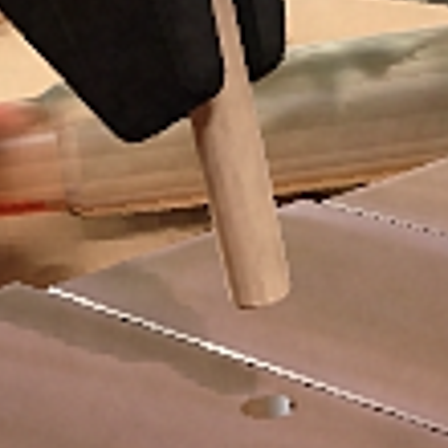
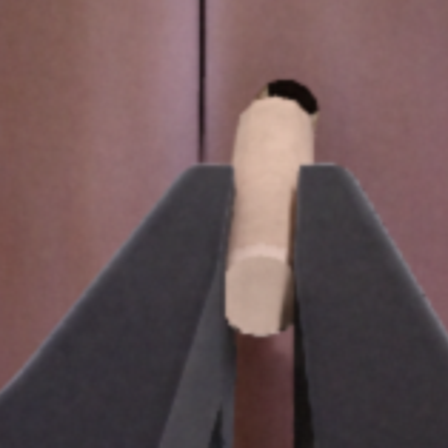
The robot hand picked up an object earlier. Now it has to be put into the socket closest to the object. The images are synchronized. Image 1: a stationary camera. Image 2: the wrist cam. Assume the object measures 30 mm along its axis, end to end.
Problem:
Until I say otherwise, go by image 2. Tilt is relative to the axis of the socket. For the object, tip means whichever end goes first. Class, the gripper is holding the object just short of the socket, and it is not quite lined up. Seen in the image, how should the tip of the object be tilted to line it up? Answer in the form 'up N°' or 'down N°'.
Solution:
down 6°
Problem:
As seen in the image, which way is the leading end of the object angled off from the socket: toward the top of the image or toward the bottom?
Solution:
top
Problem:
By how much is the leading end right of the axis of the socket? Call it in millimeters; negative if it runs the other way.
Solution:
+0.3
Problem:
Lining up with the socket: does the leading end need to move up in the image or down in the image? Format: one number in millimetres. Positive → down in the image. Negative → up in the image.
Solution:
+0.7
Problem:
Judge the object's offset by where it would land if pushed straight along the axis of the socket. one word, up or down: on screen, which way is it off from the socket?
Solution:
up
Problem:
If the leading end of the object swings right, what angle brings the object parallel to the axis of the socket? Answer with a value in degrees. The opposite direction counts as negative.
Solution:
+4
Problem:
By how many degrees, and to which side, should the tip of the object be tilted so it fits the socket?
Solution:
4° to the right
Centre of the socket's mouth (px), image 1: x=268, y=406
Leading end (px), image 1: x=262, y=300
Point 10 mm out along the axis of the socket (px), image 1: x=259, y=302
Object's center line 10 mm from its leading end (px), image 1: x=238, y=187
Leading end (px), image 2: x=275, y=130
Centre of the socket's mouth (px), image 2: x=284, y=113
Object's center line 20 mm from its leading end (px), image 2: x=266, y=230
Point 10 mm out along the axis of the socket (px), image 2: x=271, y=139
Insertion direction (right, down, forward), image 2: [0.02, -0.07, 1.00]
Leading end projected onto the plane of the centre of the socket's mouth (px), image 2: x=288, y=104
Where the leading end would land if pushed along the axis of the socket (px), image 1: x=270, y=410
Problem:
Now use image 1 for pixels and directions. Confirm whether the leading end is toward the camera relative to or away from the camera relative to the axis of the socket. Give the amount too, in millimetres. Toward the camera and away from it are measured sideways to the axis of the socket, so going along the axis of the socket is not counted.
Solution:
0.8 mm toward
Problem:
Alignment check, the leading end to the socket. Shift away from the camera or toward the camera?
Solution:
Away
